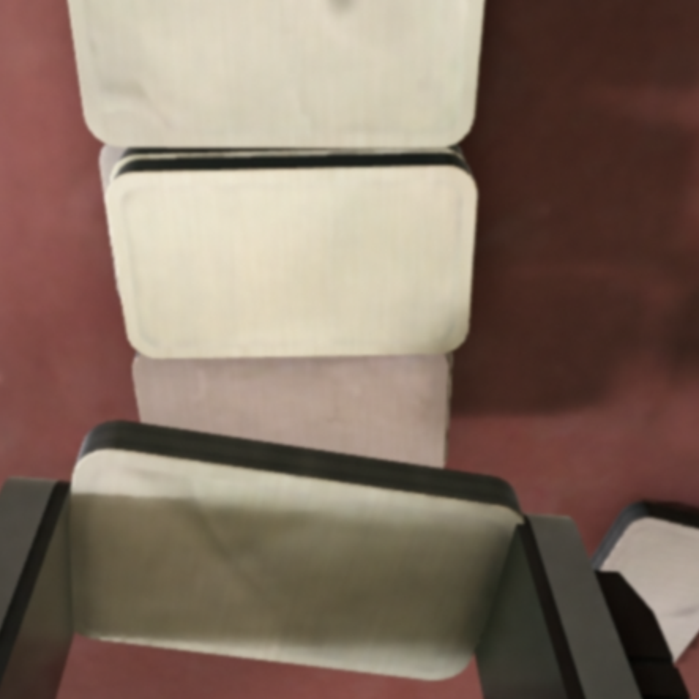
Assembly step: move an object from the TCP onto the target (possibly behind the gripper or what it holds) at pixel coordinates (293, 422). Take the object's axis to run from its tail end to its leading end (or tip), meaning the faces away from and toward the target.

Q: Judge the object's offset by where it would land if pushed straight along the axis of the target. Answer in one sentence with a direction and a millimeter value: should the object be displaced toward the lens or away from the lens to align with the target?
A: It should be displaced 11 mm away from the lens.
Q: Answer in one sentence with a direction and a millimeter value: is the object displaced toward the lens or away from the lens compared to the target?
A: It is displaced 11 mm toward the lens.
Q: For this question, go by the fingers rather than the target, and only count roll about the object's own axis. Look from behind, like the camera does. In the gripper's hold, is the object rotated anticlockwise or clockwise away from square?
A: It's rotated clockwise by 5.5 degrees.
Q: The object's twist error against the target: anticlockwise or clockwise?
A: The twist error is clockwise.
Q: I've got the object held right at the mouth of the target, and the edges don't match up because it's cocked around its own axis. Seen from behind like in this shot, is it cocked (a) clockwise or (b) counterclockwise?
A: a
